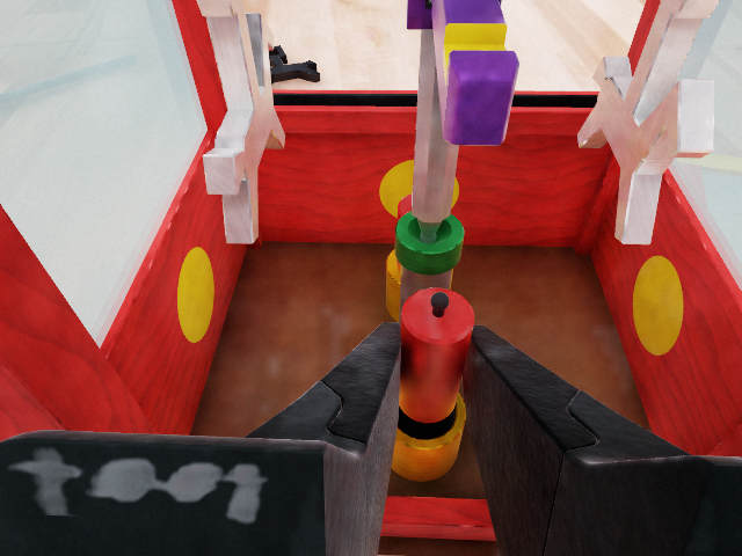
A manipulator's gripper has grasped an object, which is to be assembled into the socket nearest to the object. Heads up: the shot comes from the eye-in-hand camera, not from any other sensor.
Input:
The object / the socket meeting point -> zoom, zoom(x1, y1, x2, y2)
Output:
zoom(310, 290, 540, 520)
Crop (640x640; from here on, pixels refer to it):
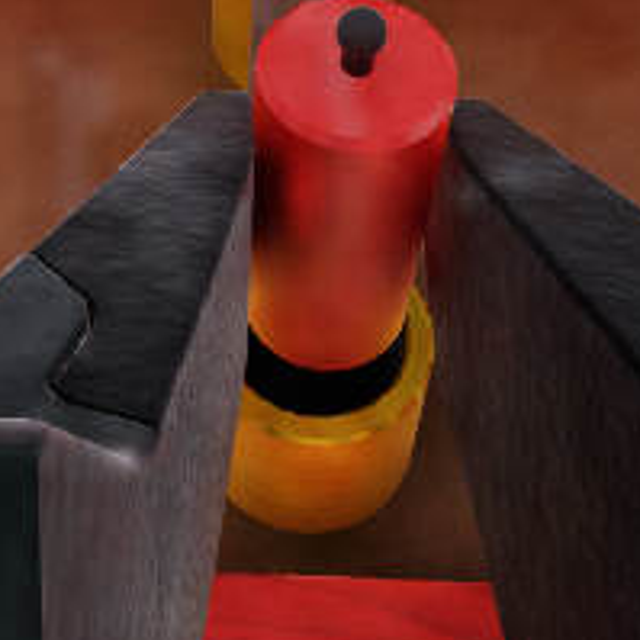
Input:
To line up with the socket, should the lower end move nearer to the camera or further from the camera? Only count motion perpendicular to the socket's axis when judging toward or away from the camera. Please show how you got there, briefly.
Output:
Lower end at [323, 298], socket at [315, 330]
Gap along the axis ≈ 0.9 mm
Pushed straight in, it lands at [322, 304]
Its miss has a component of 27.2 px further from the camera
Scale that way ≈ 10.42 px/mm
Offset = 27.2 / 10.42 = 2.6 mm
Final answer: Nearer
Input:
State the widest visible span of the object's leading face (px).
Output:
165 px
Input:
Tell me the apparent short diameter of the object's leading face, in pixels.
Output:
144 px
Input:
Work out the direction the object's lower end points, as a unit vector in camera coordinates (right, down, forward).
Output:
[0.01, 0.68, 0.74]
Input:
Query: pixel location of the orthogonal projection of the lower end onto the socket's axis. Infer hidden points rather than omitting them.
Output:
[316, 325]
